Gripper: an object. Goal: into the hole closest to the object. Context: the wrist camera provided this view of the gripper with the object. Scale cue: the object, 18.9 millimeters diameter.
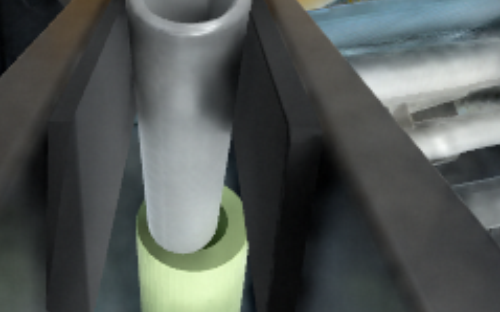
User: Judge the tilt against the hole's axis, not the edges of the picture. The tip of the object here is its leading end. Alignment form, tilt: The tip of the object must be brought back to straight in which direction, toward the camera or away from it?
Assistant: The tip must be brought back 15° toward the camera.

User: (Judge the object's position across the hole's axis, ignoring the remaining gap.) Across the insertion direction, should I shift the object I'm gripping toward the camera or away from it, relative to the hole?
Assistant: I should shift it away from the camera.

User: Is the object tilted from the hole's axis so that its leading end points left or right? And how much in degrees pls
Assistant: left, 1 degree

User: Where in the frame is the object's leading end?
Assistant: [182, 219]

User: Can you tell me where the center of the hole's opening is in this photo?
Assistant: [193, 219]

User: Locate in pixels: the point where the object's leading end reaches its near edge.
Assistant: [181, 255]

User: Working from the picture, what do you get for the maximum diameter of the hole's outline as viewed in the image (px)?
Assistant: 70 px

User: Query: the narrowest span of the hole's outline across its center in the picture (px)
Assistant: 58 px

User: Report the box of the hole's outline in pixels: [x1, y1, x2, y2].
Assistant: [158, 191, 227, 250]

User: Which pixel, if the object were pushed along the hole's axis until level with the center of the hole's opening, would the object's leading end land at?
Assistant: [182, 231]
